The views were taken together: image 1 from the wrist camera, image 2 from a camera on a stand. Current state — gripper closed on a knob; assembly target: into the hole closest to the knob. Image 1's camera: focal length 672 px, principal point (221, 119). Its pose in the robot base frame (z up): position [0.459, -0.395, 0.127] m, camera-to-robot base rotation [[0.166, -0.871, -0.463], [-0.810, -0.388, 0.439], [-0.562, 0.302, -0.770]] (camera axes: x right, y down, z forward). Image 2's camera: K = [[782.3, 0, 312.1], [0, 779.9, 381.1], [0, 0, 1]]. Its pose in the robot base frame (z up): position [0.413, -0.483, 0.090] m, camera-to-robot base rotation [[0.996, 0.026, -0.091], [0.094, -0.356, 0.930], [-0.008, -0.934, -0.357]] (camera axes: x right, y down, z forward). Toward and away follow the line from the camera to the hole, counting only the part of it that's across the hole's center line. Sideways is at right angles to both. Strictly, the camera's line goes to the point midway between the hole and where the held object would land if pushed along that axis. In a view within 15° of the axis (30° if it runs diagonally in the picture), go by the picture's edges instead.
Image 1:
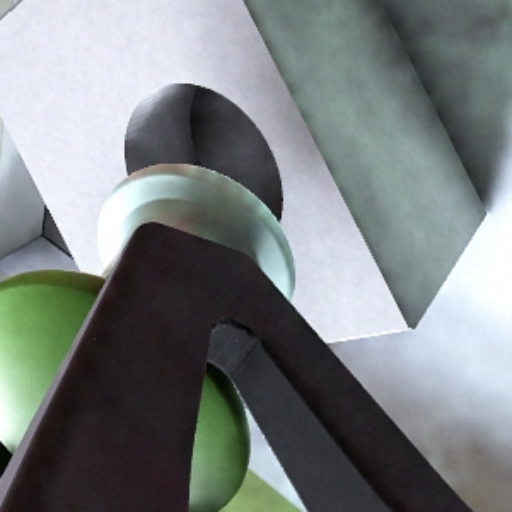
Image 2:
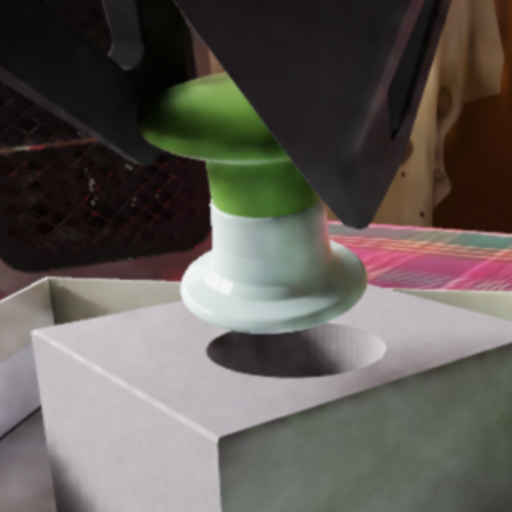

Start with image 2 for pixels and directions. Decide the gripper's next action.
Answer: Swing the knob's tail end 2.8 deg to the right and 14.7 deg away from the viewer, pivoting on its leading end. Move the knob 3.5 mm to the right and 10.0 mm away from the viewer. Then guide it straight in.
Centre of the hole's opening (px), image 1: (197, 177)
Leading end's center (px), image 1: (195, 254)
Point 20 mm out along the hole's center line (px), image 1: (117, 227)
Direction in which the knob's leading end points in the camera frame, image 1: [0.34, -0.40, 0.85]
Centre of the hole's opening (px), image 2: (296, 346)
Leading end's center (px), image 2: (274, 286)
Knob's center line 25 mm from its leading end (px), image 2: (262, 138)
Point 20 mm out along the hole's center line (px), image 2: (294, 239)
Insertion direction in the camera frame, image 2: [0.01, 0.93, 0.36]
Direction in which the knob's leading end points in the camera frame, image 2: [0.05, 0.81, 0.58]
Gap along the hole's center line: 14.0 mm
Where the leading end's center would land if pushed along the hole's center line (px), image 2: (277, 365)
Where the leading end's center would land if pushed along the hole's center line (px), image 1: (246, 215)
